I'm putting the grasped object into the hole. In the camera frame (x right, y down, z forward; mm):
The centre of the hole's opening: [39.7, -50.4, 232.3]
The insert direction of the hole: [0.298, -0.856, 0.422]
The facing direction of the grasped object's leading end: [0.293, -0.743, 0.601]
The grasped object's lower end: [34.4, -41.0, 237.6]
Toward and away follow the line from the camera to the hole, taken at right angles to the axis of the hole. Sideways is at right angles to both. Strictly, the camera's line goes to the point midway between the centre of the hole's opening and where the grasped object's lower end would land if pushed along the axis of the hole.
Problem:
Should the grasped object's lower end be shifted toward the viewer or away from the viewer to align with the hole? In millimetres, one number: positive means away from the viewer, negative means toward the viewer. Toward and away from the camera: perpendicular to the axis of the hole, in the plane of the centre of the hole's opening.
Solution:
-9.0
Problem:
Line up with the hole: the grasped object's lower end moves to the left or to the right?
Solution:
Right
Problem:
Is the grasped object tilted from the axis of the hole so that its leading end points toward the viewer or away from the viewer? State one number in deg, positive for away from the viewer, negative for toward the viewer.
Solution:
+12
